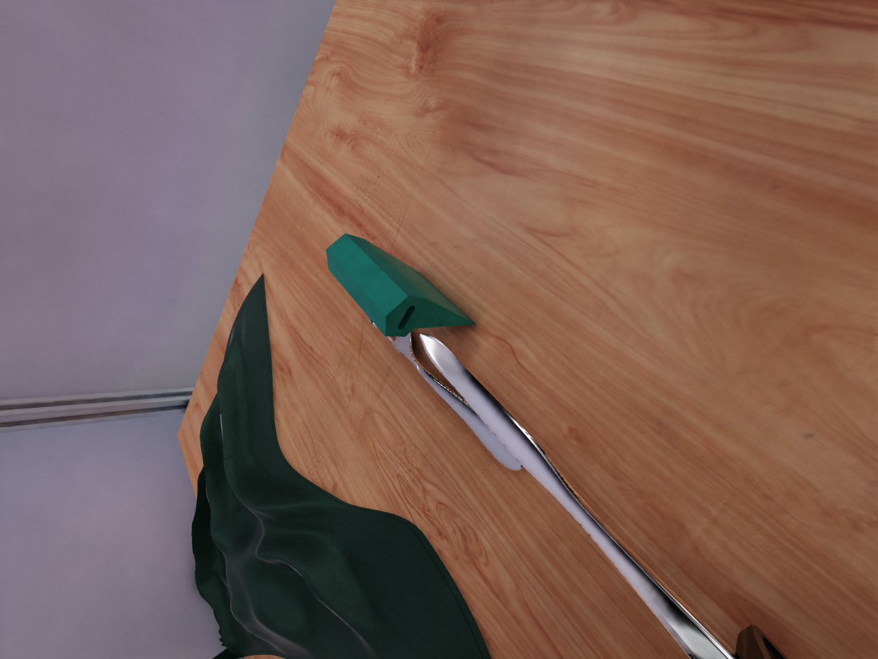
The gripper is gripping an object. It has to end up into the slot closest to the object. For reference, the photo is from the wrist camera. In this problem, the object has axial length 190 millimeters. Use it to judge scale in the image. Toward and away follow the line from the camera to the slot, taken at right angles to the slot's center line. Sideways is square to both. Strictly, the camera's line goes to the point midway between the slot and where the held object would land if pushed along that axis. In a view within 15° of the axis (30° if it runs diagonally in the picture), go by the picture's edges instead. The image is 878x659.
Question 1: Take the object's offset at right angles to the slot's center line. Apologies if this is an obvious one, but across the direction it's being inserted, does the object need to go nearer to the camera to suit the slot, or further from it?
nearer
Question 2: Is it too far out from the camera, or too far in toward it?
Too far out from the camera, 5 mm.
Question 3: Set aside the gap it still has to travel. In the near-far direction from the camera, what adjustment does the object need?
Move it nearer the camera.
